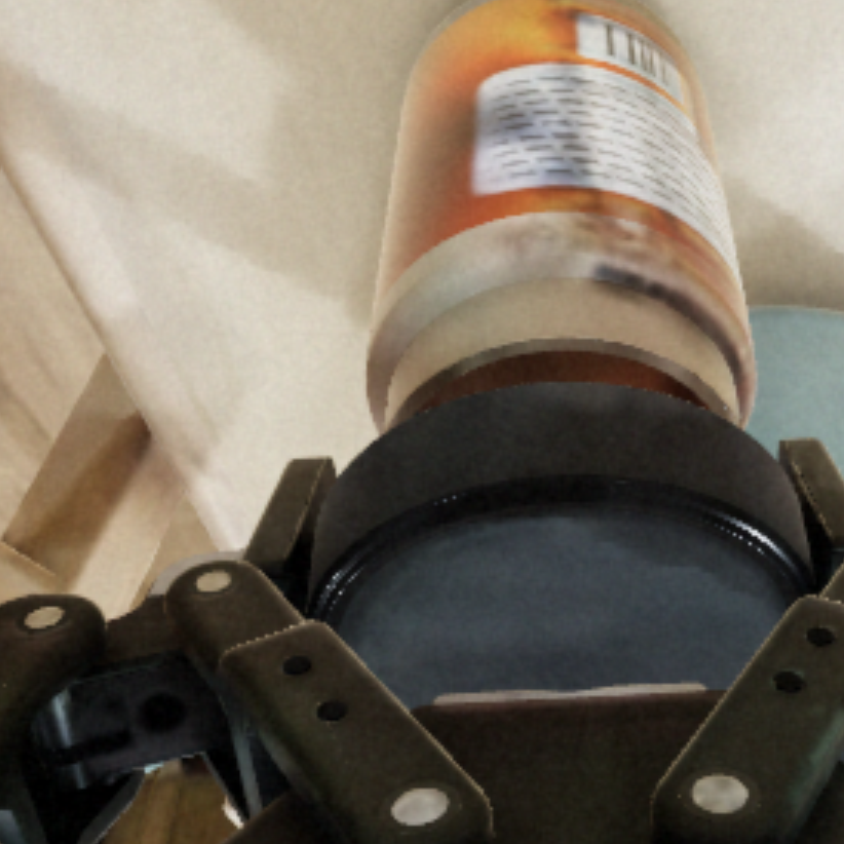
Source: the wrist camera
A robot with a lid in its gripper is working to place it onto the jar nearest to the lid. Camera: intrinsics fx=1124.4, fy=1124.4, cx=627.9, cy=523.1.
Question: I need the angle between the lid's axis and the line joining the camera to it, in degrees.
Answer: 51.4
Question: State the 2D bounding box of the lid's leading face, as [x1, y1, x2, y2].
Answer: [315, 380, 800, 688]
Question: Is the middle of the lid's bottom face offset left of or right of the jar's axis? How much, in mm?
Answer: 0.7 mm left
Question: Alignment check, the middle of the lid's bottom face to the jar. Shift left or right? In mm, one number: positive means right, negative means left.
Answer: 0.7
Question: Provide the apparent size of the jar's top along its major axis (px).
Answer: 368
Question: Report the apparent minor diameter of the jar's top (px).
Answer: 251
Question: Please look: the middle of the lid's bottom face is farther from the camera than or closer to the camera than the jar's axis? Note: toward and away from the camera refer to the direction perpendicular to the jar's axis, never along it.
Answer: closer
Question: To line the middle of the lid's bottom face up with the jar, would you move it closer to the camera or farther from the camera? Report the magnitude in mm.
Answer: 15.0 mm farther
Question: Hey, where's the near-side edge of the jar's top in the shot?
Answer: (562, 335)
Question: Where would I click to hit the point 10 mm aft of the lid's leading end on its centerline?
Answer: (565, 611)
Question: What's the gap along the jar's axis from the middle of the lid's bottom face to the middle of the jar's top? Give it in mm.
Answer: 31.0 mm
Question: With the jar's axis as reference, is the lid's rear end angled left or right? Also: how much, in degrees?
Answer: 1.1° right
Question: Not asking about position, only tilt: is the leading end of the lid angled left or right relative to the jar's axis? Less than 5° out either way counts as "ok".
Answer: ok
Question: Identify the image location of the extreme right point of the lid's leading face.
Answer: (799, 549)
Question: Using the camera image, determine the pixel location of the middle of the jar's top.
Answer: (565, 477)
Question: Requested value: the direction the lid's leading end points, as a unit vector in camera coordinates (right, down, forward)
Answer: [-0.07, -0.76, 0.64]
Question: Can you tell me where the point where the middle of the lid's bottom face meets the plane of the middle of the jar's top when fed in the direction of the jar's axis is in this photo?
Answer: (559, 418)
